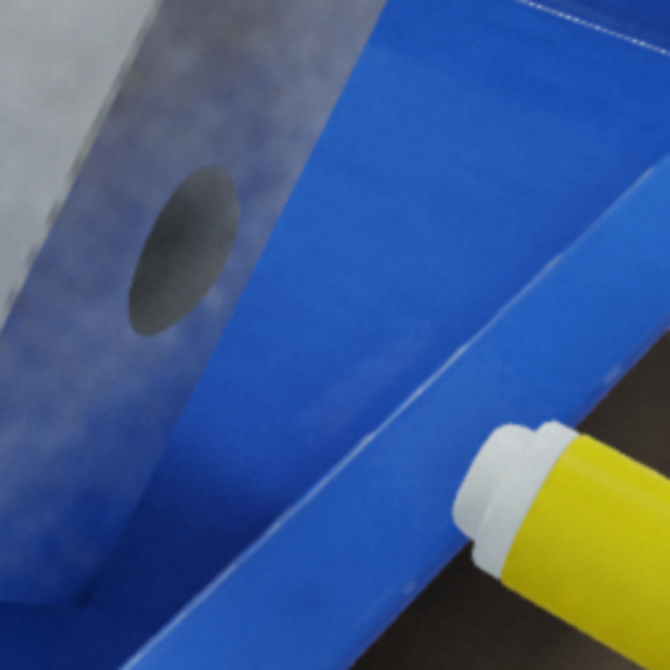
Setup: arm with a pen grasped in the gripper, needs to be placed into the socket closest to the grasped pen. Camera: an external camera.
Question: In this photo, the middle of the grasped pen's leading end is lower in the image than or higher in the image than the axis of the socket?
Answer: lower

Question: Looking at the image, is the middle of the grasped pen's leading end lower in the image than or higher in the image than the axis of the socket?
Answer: lower
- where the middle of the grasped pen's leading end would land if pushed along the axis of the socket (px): [146, 296]

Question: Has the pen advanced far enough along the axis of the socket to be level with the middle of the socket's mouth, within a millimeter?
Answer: no

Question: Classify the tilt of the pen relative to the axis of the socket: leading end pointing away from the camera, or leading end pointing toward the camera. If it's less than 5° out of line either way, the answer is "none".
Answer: toward

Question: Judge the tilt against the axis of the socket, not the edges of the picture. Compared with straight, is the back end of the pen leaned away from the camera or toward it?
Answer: Away from the camera
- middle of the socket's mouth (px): [186, 251]
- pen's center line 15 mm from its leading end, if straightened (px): [632, 550]
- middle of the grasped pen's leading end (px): [476, 469]

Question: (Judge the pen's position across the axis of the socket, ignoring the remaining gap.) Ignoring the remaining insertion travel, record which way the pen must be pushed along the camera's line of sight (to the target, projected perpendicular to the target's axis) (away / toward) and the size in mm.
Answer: Away, 3.4 mm

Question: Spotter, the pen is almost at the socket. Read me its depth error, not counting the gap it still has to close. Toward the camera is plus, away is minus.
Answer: +3.4 mm
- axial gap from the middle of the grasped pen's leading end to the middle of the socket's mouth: 37.7 mm
